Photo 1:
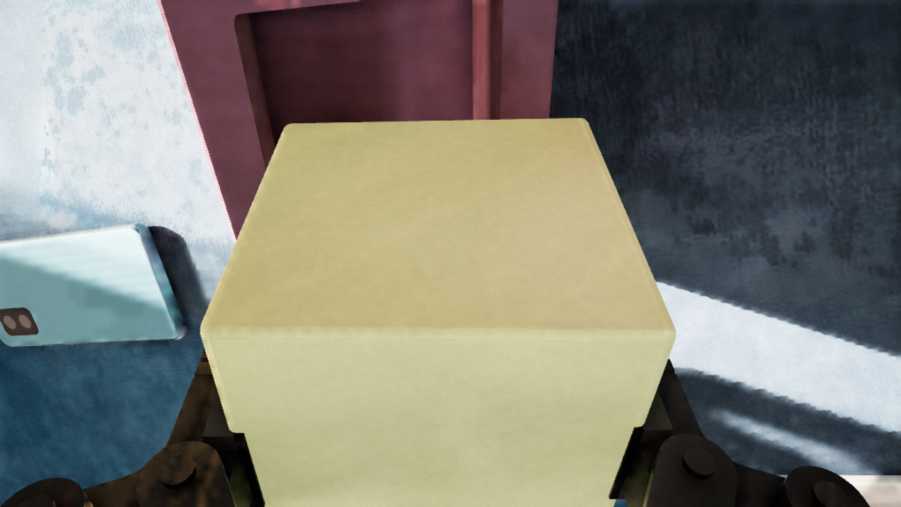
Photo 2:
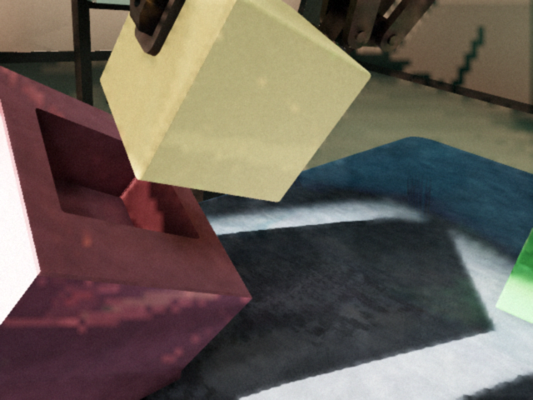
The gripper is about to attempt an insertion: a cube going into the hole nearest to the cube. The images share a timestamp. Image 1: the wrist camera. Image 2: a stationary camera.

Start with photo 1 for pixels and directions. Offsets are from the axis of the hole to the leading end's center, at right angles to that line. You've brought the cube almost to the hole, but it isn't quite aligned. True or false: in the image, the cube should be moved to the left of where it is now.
True
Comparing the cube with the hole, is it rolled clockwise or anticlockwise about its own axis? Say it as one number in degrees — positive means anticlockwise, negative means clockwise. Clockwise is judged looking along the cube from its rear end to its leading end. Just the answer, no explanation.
-3
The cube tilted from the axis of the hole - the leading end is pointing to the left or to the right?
Right
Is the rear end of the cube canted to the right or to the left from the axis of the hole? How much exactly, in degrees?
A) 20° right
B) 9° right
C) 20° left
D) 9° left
D
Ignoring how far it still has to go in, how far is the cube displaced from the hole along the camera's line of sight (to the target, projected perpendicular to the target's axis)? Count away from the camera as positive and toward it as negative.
+18 mm
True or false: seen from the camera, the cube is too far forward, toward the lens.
False
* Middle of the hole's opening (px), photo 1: (381, 129)
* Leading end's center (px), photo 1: (432, 241)
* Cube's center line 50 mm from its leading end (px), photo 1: (437, 385)
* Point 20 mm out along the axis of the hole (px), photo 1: (390, 161)
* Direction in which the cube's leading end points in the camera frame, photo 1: [-0.04, -0.62, 0.79]
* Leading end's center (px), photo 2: (189, 143)
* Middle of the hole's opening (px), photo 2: (119, 176)
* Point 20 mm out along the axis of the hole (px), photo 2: (142, 145)
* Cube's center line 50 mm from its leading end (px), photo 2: (245, 47)
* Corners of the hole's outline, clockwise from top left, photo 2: (29, 104), (154, 153), (203, 243), (62, 211)
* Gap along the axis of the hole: 38 mm
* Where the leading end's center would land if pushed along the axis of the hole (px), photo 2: (142, 202)
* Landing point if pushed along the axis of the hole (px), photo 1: (411, 173)
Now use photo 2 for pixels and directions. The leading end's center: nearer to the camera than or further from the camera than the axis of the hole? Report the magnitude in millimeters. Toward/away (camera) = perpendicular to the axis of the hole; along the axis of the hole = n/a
Nearer, 8 mm
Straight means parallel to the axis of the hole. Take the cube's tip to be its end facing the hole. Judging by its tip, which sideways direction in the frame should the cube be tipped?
Left
